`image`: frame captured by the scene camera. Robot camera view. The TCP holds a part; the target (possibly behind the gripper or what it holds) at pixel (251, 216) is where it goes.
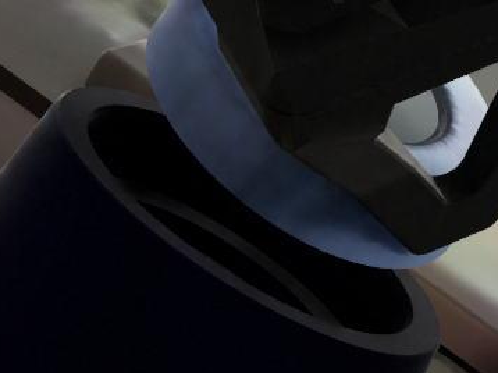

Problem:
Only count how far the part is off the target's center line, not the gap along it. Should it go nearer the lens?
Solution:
Yes

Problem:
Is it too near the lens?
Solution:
No

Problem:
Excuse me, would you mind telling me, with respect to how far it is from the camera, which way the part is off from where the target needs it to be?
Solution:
Too far from the camera

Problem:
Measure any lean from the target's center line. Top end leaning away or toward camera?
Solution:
toward

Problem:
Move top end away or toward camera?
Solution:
away

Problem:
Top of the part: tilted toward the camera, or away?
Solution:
Toward

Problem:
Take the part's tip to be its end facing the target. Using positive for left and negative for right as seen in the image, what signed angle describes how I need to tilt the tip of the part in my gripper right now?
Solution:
-4°

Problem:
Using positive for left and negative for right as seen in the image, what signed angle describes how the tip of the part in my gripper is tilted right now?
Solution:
4°

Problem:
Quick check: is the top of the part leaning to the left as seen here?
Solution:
No.
